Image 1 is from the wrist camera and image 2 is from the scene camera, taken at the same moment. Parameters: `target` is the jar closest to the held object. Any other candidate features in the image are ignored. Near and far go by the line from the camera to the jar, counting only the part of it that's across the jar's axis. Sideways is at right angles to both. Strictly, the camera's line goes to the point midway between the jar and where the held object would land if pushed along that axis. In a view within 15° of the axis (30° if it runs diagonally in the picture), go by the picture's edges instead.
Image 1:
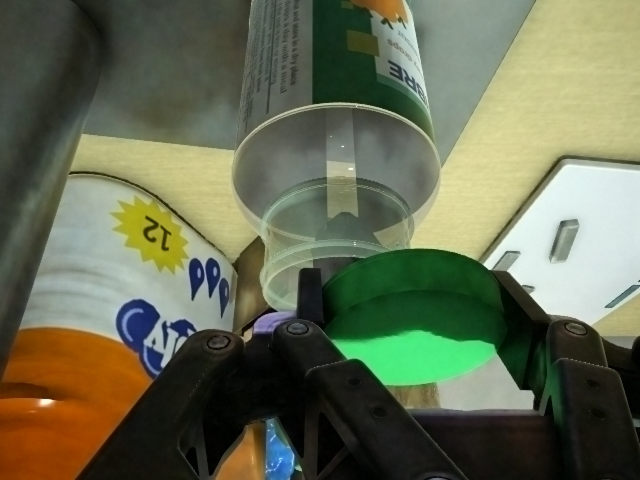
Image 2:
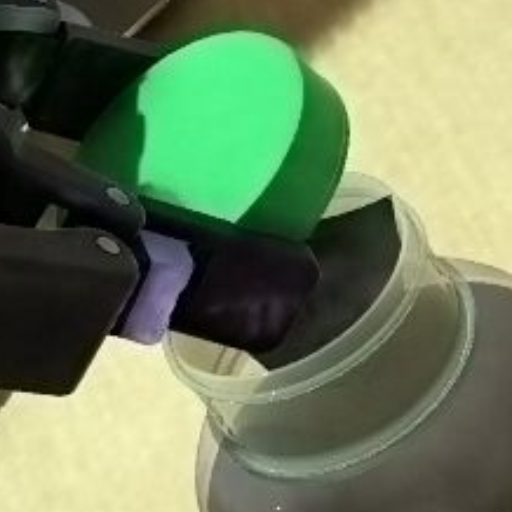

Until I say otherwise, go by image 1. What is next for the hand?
Tilt the held object's back end 9° to the far side, pivoting on its leading end. Move the held object 22.0 mm left and 0.8 mm to the far side. Then push it straight on.
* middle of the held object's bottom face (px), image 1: [406, 307]
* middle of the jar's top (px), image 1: [338, 294]
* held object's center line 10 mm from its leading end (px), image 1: [409, 334]
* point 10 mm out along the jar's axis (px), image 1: [339, 321]
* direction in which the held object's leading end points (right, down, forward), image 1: [0.00, -0.74, 0.67]
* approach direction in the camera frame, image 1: [-0.01, -0.84, 0.54]
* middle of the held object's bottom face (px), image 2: [219, 195]
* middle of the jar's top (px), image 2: [281, 273]
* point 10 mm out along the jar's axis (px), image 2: [257, 237]
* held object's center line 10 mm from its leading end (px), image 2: [188, 164]
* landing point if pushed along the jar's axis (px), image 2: [235, 218]
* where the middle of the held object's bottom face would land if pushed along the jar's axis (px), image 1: [404, 289]
